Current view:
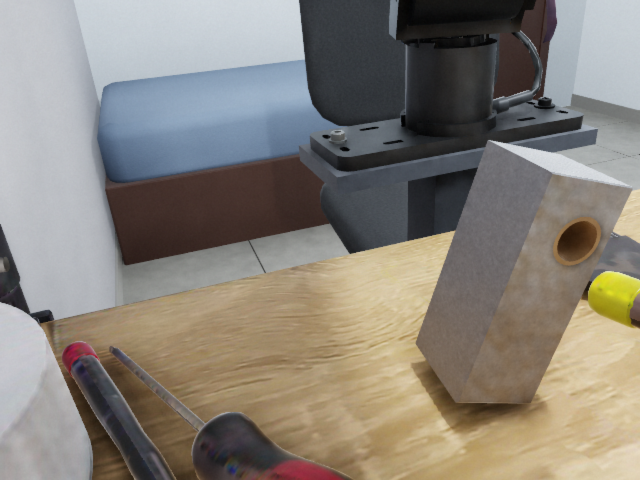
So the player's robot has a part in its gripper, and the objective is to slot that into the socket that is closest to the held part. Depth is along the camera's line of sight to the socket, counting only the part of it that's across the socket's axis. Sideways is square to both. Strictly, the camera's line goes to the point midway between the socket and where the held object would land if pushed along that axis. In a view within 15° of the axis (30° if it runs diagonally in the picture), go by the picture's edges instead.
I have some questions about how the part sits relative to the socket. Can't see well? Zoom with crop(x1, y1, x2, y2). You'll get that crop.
crop(440, 170, 640, 370)
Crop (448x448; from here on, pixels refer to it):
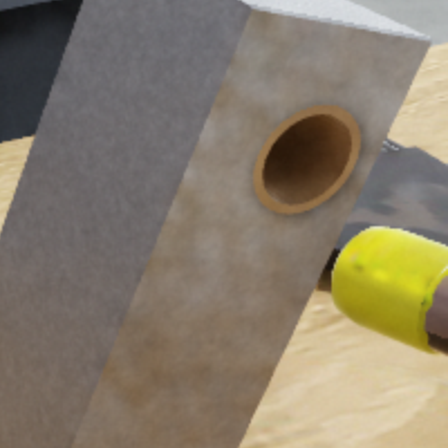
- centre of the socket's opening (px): [307, 160]
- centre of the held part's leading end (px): [355, 268]
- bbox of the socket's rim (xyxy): [262, 114, 351, 205]
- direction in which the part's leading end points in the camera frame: [-0.46, -0.26, 0.85]
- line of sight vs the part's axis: 59°
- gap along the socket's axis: 18.0 mm
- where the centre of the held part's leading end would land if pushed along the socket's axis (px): [246, 190]
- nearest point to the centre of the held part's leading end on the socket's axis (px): [423, 235]
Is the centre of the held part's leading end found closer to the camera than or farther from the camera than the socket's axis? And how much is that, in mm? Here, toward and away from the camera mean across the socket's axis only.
closer, 4.5 mm
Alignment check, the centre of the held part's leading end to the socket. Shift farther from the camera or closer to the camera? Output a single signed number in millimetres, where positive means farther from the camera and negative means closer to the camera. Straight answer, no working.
4.5
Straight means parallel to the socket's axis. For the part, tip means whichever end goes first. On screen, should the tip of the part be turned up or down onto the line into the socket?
up
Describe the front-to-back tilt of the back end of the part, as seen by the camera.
Leaning away from the camera
